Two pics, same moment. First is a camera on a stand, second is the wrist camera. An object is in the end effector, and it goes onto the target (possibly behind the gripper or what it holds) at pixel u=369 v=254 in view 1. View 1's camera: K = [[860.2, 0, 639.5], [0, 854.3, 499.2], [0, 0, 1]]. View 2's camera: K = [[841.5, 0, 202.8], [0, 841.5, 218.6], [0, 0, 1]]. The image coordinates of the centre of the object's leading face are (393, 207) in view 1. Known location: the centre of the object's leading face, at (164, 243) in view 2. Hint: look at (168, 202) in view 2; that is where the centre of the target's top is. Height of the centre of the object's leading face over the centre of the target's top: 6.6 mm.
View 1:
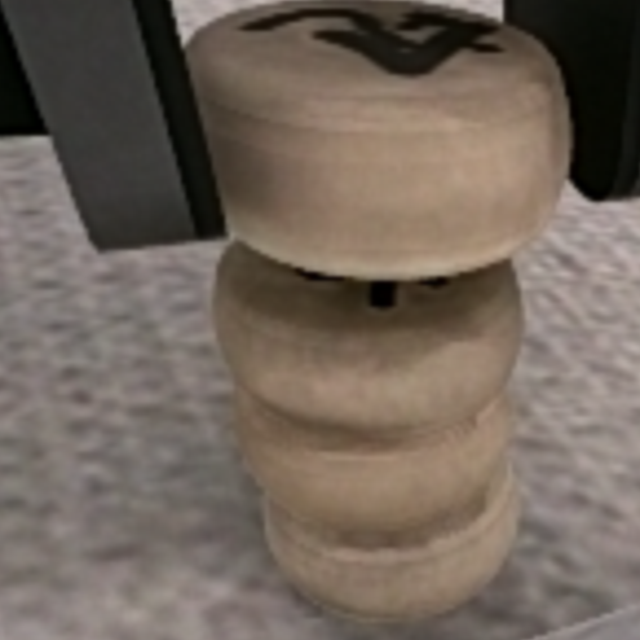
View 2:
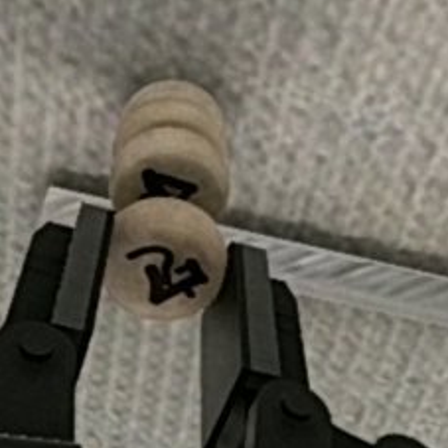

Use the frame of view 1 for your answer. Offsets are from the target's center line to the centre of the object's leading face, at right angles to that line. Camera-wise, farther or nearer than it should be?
Nearer
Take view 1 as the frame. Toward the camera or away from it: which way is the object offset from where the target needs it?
Toward
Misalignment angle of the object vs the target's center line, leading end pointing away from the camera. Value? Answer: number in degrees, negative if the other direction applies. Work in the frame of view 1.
-1
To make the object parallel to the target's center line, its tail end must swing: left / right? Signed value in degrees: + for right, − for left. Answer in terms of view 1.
1
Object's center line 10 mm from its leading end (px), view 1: (379, 61)
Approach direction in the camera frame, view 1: [-0.12, 0.72, 0.69]
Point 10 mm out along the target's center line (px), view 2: (165, 231)
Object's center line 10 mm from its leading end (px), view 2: (161, 274)
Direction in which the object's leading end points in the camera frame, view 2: [0.01, -0.57, 0.82]
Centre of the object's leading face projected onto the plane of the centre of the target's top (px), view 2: (165, 224)
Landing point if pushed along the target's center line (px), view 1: (400, 287)
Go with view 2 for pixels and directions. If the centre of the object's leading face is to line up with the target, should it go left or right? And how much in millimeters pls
Right, 0.1 mm
